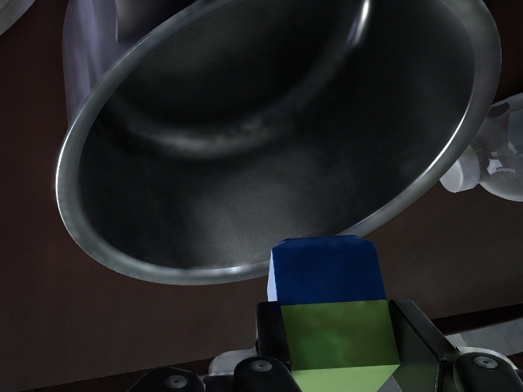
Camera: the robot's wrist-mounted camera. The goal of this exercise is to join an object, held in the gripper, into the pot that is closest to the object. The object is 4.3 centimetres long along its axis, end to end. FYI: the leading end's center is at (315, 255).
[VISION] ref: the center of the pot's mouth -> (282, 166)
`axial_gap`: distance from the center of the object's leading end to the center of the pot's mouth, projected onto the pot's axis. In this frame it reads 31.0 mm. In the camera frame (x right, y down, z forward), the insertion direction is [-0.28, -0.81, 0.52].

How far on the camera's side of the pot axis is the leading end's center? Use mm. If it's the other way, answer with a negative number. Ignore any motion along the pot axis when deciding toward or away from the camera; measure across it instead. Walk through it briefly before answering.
Leading end at (315, 255), pot at (282, 166)
Gap along the axis ≈ 31.0 mm
Pushed straight in, it lands at (283, 184)
Its miss has a component of 17.3 px away from the camera
Scale that way ≈ 1.55 px/mm
Offset = 17.3 / 1.55 = 11.2 mm
Answer: -11.2

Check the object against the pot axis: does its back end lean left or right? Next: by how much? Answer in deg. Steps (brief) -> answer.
Leading end at (315, 255)
30 mm back along its center line: (328, 340)
If it were straight, that would be at (350, 335)
The difference has a component of 22.4 px left
At about 3.24 px/mm, that's 22.4 / 3.24 = 6.9 mm
Its back end leans asin(6.9 / 30) = 13° that way, so its leading end points right
Answer: 13° left

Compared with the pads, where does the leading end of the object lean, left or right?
Left
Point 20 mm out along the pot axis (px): (302, 211)
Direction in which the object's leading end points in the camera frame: [-0.05, -0.86, 0.50]
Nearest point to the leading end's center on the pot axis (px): (315, 239)
